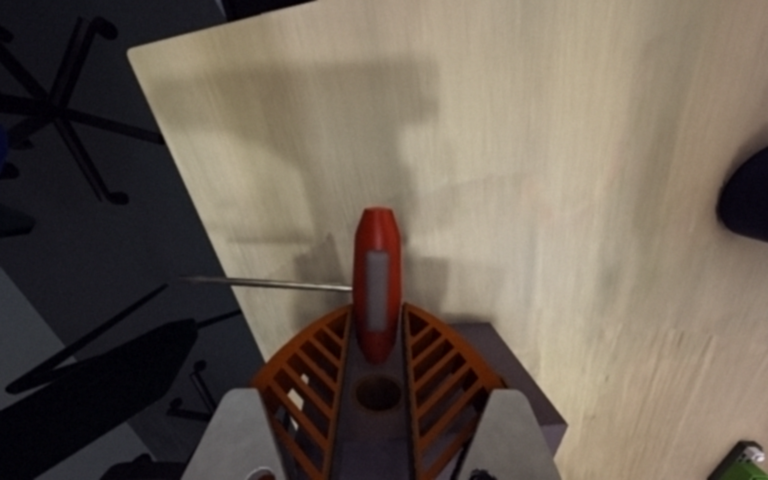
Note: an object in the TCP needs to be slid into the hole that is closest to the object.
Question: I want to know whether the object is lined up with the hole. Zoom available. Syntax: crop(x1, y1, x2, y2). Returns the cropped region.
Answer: crop(240, 210, 480, 450)
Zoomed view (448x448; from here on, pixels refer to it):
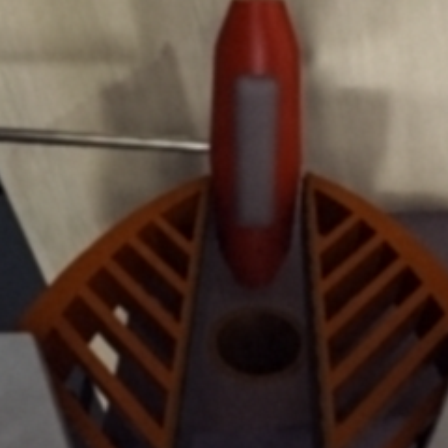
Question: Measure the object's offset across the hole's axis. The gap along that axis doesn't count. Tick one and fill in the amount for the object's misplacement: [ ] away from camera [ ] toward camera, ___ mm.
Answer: Away from camera, 8.6 mm
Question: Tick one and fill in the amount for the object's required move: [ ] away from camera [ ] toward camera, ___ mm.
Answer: Toward camera, 8.6 mm
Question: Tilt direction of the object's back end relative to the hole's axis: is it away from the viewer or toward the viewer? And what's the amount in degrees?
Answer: away, 1°
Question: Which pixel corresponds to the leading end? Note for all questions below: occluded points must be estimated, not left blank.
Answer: (254, 279)
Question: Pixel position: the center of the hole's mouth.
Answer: (258, 341)
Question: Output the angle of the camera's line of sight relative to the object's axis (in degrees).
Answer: 44°
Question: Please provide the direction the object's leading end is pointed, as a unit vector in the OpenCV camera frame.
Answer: [-0.02, 0.95, 0.32]
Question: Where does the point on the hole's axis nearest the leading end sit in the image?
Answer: (260, 305)
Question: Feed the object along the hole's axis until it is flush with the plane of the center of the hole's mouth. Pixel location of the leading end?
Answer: (252, 314)
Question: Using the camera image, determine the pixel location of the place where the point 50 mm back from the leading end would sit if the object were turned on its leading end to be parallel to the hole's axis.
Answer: (259, 130)
